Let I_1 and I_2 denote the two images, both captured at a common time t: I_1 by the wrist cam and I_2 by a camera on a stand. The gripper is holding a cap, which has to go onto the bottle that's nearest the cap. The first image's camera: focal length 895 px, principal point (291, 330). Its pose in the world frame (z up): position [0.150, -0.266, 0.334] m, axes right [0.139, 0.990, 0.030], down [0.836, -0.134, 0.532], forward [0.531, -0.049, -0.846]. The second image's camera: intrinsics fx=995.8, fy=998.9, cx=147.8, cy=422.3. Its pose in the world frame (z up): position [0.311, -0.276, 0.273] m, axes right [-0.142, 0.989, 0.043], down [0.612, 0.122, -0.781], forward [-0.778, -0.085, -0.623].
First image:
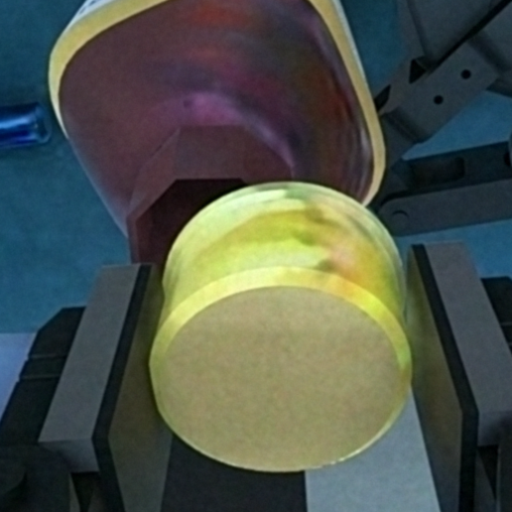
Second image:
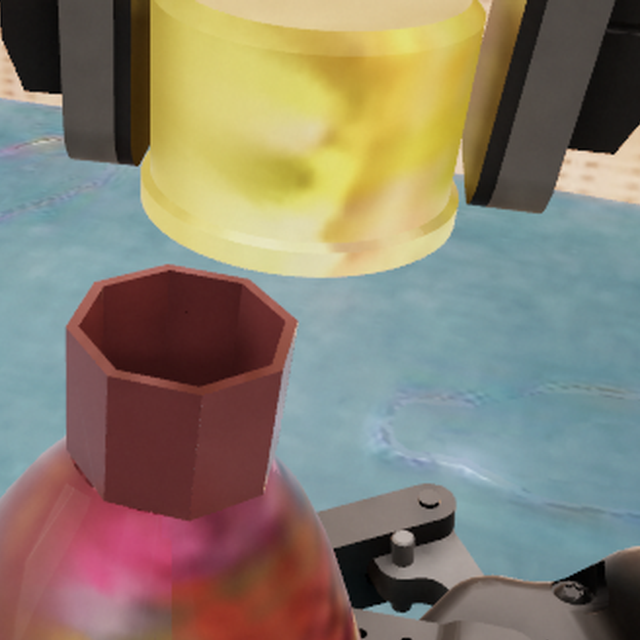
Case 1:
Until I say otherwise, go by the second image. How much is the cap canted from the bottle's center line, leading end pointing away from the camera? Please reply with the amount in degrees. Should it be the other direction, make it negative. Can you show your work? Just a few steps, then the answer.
If it were straight, the cap would be seen about 65° from end-on
It's seen about 64° from end-on
Its rear end leans 65 - 64 = 1° towards the camera, so its leading end points away from the camera
=> 1
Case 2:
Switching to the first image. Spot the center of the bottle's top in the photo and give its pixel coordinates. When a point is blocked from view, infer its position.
(212, 248)
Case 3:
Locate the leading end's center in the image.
(284, 288)
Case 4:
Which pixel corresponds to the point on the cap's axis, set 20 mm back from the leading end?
(284, 372)
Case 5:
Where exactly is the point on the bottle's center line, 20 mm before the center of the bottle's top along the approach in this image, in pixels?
(206, 314)
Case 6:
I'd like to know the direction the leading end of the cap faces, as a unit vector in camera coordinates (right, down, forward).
[-0.01, -0.55, 0.84]
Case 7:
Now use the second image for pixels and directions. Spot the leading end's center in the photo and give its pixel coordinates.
(294, 203)
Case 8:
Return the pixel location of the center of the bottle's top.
(183, 323)
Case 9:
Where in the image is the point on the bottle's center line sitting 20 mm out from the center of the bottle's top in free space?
(196, 164)
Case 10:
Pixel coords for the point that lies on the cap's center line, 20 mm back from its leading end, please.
(319, 10)
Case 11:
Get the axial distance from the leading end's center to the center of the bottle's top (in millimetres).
16.5 mm
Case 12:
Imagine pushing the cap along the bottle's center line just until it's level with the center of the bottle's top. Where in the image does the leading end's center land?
(276, 332)
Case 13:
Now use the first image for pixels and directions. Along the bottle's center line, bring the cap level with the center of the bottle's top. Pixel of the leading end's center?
(281, 236)
